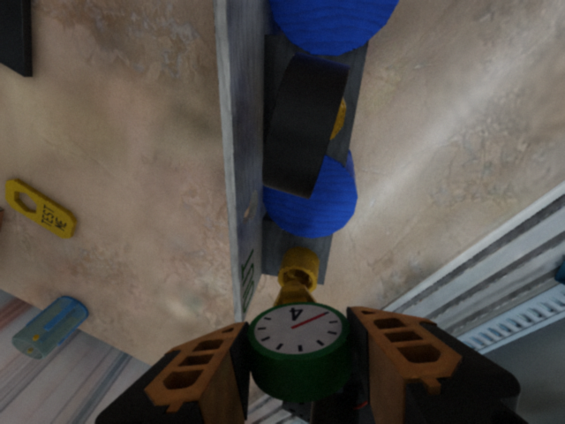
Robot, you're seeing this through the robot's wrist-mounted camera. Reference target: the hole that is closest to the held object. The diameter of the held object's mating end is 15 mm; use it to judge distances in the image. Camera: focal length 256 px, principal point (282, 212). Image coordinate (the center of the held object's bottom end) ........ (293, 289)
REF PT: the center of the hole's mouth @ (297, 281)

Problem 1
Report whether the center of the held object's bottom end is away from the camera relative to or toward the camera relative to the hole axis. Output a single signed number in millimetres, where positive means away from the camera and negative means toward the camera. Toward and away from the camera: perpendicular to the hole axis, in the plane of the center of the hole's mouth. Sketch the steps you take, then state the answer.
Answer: Leading end at (293, 289), hole at (297, 281)
Gap along the axis ≈ 7.9 mm
Pushed straight in, it lands at (295, 281)
Its miss has a component of 0.6 px away from the camera
Scale that way ≈ 0.98 px/mm
Offset = 0.6 / 0.98 = 0.6 mm
So: 0.6
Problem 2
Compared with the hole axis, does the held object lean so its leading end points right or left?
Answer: Left
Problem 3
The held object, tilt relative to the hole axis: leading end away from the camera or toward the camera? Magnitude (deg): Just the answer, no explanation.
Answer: Away, 25°
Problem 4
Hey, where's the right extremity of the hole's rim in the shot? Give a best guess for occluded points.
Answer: (311, 284)
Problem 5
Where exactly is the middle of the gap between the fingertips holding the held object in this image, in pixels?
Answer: (297, 322)
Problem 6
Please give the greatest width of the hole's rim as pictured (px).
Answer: 30 px
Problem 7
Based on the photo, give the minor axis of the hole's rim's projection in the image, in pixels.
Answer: 22 px
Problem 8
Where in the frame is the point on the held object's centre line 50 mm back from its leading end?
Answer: (297, 329)
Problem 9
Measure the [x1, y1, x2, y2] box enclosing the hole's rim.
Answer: [282, 269, 311, 292]
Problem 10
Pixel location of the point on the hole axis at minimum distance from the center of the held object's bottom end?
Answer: (295, 289)
